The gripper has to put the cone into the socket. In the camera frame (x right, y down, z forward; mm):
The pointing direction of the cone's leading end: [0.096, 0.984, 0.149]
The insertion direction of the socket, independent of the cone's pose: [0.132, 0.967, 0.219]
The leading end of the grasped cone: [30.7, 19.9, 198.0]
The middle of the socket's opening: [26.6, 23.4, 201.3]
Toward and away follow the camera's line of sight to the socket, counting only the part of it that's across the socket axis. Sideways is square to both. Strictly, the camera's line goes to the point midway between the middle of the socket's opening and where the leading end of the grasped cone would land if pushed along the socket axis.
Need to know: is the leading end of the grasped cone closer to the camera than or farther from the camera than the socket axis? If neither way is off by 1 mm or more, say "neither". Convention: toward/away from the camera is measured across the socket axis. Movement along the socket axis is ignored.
Closer
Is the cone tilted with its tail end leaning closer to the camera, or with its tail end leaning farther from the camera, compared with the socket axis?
Farther
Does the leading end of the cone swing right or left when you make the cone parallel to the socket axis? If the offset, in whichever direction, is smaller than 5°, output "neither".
neither
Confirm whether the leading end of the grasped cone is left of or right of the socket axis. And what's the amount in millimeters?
4.8 mm right
